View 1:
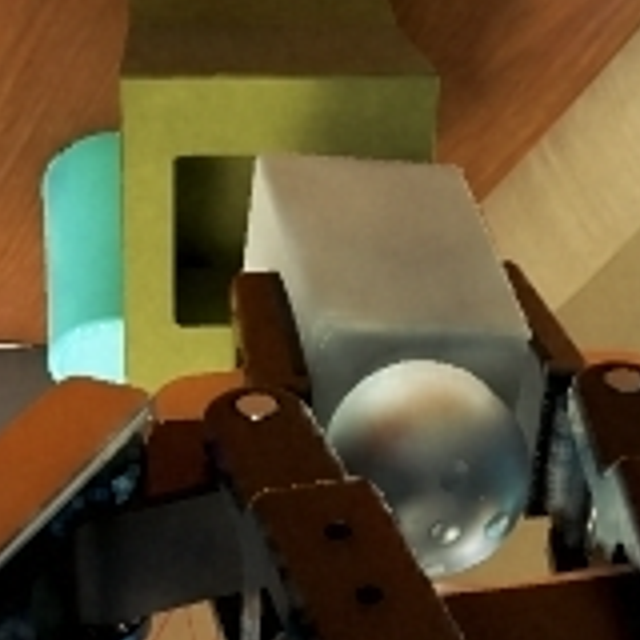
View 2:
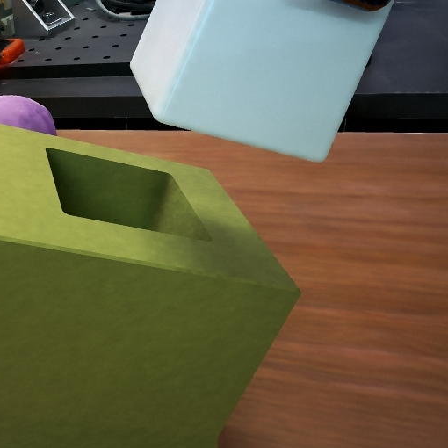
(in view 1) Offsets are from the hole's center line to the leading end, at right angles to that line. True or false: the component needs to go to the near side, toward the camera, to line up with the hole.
False
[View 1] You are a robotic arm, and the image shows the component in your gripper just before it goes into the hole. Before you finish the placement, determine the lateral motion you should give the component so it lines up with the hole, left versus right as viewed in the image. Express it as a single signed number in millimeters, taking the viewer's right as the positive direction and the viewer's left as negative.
-13.8 mm
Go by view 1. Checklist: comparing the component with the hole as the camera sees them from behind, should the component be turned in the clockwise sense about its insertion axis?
No
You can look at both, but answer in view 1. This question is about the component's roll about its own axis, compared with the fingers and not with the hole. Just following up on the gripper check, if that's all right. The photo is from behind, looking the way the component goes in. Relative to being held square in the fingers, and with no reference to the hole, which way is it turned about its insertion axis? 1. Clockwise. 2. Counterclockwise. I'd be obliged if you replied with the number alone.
1
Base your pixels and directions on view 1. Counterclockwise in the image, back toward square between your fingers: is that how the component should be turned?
Yes
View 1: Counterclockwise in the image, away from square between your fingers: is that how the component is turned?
No
